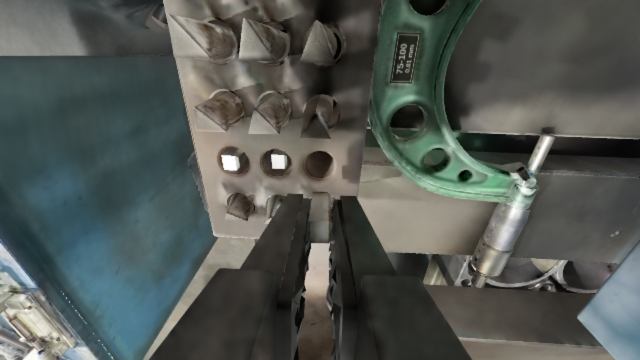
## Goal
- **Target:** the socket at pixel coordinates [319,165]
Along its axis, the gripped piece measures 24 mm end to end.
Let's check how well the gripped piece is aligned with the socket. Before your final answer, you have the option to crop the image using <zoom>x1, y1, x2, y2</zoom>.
<zoom>250, 140, 430, 320</zoom>
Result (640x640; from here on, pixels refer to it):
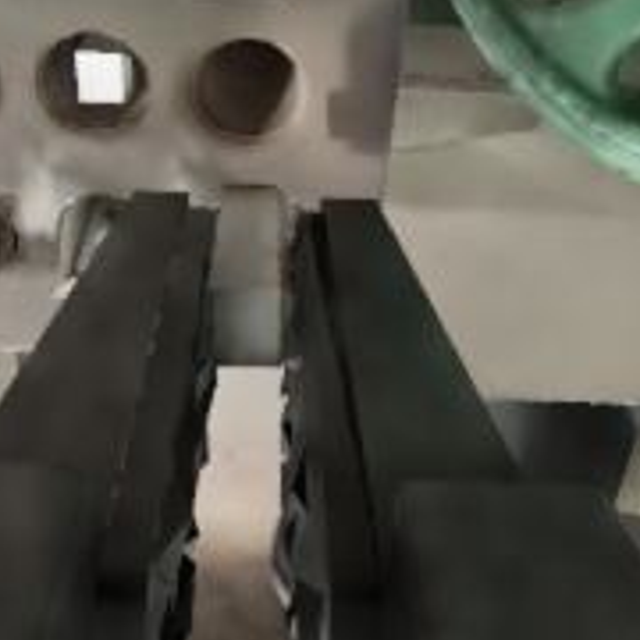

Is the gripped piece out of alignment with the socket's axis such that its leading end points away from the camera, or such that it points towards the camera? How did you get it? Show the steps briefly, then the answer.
Leading end at (254, 214)
20 mm back along its center line: (250, 306)
If it were straight, that would be at (243, 355)
The difference has a component of 46.0 px towards the camera
At about 10.51 px/mm, that's 46.0 / 10.51 = 4.4 mm
Its back end leans asin(4.4 / 20) = 13° that way, so its leading end points away from the camera
=> away

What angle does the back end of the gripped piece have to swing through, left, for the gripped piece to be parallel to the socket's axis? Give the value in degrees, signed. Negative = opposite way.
0

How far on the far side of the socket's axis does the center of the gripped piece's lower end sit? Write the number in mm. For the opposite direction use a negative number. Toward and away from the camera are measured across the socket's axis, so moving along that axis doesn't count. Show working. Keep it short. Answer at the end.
Leading end at (254, 214), socket at (247, 91)
Gap along the axis ≈ 15.8 mm
Pushed straight in, it lands at (260, 138)
Its miss has a component of 46.2 px away from the camera
Scale that way ≈ 8.12 px/mm
Offset = 46.2 / 8.12 = 5.7 mm
=> 5.7
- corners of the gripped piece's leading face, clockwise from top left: (223, 184), (286, 184), (285, 243), (223, 242)
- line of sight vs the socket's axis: 24 degrees
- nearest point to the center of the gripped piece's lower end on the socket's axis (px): (239, 160)
